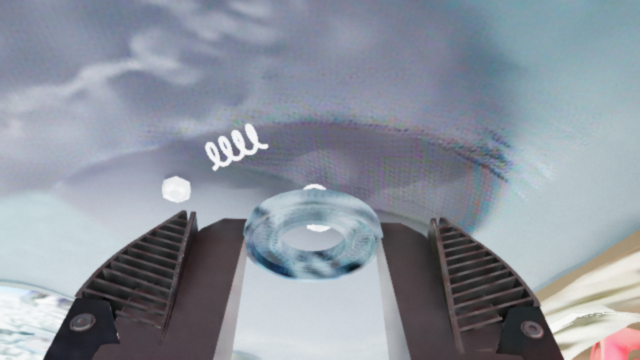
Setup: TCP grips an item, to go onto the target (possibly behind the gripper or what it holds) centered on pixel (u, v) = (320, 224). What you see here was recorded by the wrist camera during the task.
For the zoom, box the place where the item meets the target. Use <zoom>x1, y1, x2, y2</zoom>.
<zoom>210, 90, 410, 290</zoom>
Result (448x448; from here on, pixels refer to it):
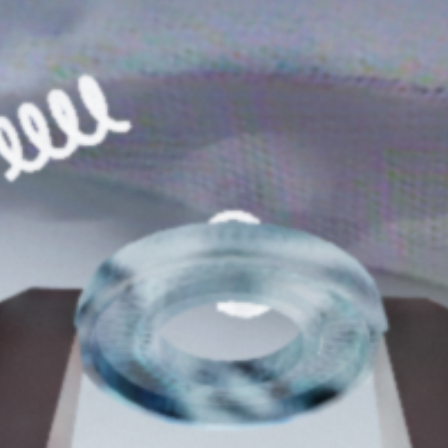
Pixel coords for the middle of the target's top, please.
(247, 301)
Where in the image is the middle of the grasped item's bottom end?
(230, 320)
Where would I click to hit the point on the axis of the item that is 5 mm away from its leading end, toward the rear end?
(230, 347)
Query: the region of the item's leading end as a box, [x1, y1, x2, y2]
[77, 221, 382, 399]
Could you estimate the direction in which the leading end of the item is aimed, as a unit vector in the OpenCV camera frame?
[-0.02, -0.74, 0.67]
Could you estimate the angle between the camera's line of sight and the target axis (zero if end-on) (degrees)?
53°
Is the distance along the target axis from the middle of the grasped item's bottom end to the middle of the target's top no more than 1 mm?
No
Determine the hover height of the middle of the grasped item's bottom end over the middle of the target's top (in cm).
0.48 cm
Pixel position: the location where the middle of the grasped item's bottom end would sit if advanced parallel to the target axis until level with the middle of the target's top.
(229, 295)
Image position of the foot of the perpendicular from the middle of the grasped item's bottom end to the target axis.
(247, 326)
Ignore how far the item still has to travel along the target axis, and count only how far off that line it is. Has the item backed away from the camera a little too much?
No
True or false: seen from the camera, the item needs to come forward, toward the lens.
False
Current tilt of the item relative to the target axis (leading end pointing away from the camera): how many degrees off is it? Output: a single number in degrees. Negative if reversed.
0
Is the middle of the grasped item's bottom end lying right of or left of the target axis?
Left
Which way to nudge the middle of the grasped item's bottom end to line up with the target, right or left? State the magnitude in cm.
Right, 0.27 cm
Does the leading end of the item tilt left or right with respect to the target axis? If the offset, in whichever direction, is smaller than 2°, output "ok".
ok
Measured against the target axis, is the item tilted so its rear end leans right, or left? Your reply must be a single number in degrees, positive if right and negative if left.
-1
